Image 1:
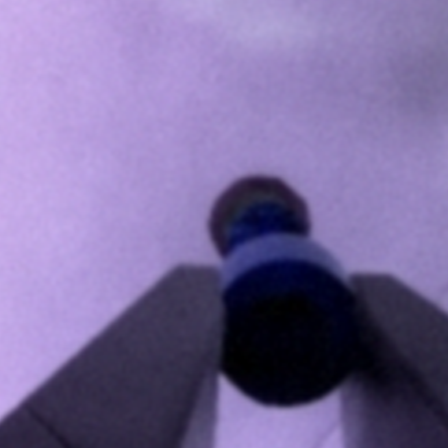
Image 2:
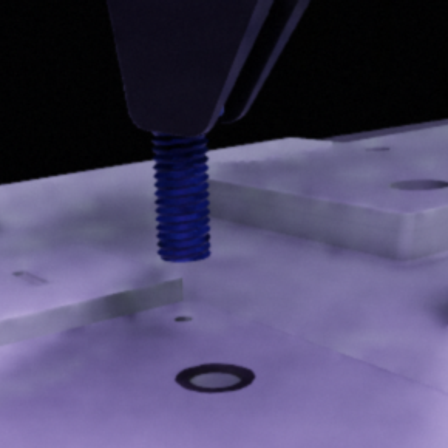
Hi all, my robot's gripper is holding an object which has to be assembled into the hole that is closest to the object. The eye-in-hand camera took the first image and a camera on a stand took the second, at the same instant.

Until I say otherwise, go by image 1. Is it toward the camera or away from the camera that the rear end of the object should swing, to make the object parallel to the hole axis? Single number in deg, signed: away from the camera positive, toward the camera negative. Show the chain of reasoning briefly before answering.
If it were straight, the object would be seen about 17° from end-on
It's seen about 17° from end-on
Its rear end leans 17 - 17 = 0°
=> 0
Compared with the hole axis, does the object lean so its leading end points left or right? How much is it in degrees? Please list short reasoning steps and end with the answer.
Leading end at (267, 238)
20 mm back along its center line: (280, 301)
If it were straight, that would be at (282, 304)
The difference has a component of 0.9 px left
At about 11.1 px/mm, that's 0.9 / 11.1 = 0.1 mm
Its rear end leans asin(0.1 / 20) = 0° that way
=> 0°
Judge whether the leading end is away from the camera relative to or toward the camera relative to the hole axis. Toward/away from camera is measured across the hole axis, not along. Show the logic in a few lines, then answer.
Image 1: leading end at (267, 238), hole at (259, 226)
Image 2: leading end at (184, 255), hole at (215, 377)
Let g be the gap along the axis, d the offset away from image 1's camera, and s the offset to the right in image 1
s ≈ 0.6 mm
In image 1 it looks 1.4 mm out along the axis: 0.29 g + 0.96 d - 0.01 s = 1.4
In image 2 it looks 19.2 mm out along the axis: 0.93 g - 0.03 d + 0.38 s = 19.2
Solving: g = 20.2 mm, d = -4.7 mm
=> toward
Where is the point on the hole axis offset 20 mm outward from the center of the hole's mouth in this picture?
(270, 280)
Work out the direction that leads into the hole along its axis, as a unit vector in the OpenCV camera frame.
[0.00, -0.11, 0.99]
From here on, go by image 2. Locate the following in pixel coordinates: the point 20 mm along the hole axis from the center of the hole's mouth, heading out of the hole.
(214, 257)
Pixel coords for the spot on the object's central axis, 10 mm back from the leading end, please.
(181, 190)
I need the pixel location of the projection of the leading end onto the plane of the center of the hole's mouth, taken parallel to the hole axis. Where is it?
(186, 376)
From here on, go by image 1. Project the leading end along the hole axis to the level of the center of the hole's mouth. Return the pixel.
(257, 189)
